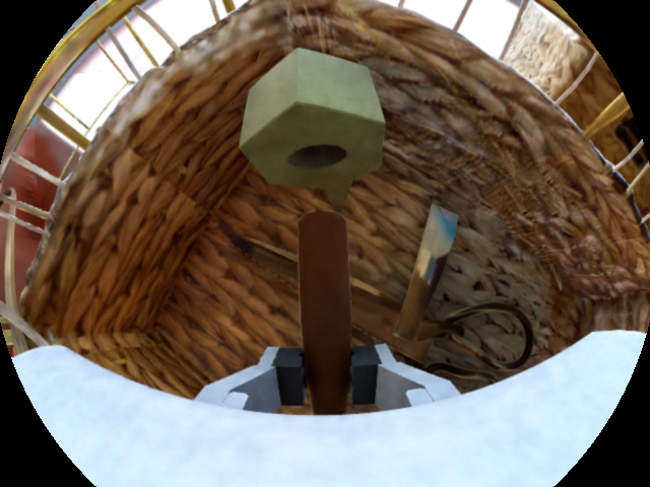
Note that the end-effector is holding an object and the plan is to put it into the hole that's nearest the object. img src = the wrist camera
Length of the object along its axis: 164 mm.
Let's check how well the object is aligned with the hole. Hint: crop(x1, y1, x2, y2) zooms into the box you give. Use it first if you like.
crop(170, 50, 490, 370)
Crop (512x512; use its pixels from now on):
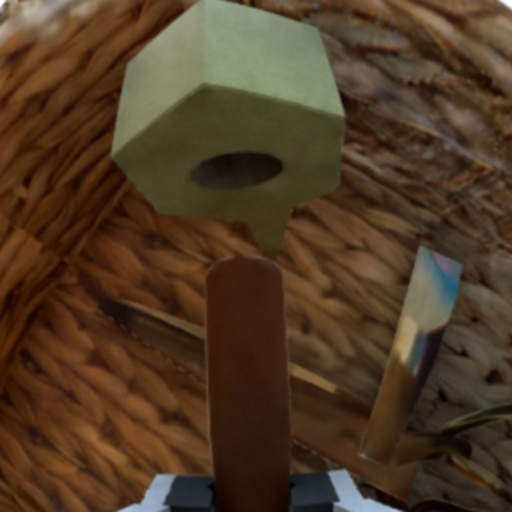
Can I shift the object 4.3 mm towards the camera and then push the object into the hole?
No. That move goes the wrong way. Tilt the object's rear end 15.2° towards the camera, pivoting on its leading end. Shift the object 4.3 mm away from the camera. Then slide it straight in.
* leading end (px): (242, 258)
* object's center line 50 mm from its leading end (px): (250, 479)
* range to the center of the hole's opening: 9.3 cm
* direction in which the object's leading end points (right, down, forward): [-0.03, -1.00, -0.04]
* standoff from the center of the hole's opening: 24.7 mm
